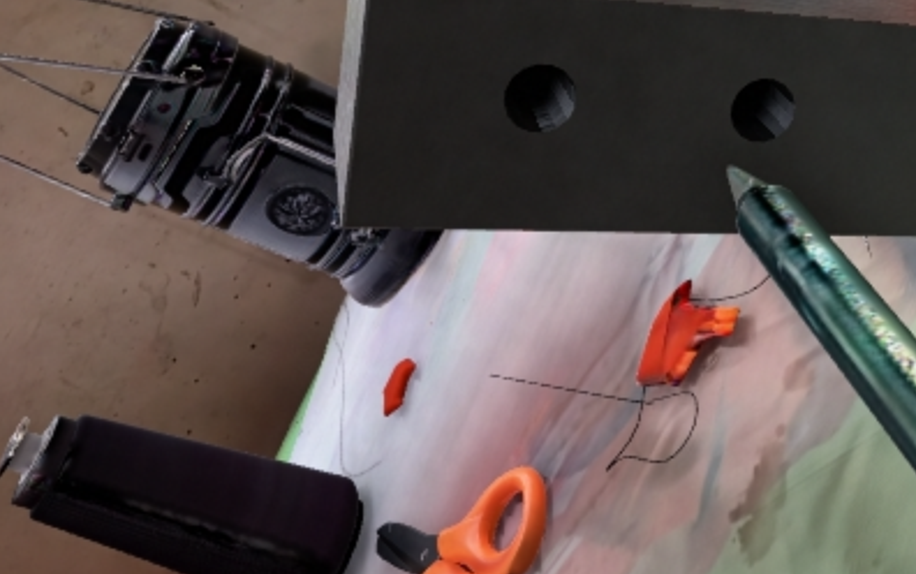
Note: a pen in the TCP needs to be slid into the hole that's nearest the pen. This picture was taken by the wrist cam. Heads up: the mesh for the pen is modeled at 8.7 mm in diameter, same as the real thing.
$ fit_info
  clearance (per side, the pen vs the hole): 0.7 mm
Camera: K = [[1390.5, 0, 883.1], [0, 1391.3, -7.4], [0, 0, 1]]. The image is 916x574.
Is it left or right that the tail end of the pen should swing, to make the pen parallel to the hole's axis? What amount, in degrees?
left, 4 degrees
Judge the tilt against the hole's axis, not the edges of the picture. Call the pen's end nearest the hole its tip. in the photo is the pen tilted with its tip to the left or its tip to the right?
left
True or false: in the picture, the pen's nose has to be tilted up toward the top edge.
False
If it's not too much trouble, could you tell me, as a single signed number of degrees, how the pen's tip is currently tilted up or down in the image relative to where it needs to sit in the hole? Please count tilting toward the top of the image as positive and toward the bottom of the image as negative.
+6°
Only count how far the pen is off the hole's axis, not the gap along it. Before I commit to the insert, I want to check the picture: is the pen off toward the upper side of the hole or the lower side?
It's off toward the lower side in the picture.
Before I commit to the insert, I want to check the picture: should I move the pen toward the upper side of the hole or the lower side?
Move it toward the upper side in the picture.
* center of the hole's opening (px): [763, 110]
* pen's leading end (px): [728, 166]
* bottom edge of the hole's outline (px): [763, 142]
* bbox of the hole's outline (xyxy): [731, 78, 794, 142]
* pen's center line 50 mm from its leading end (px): [885, 363]
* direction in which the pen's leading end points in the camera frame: [-0.44, -0.33, 0.84]
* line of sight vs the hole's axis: 26 degrees
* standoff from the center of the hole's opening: 14 mm
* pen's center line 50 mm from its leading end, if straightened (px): [858, 328]
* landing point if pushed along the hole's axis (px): [702, 133]
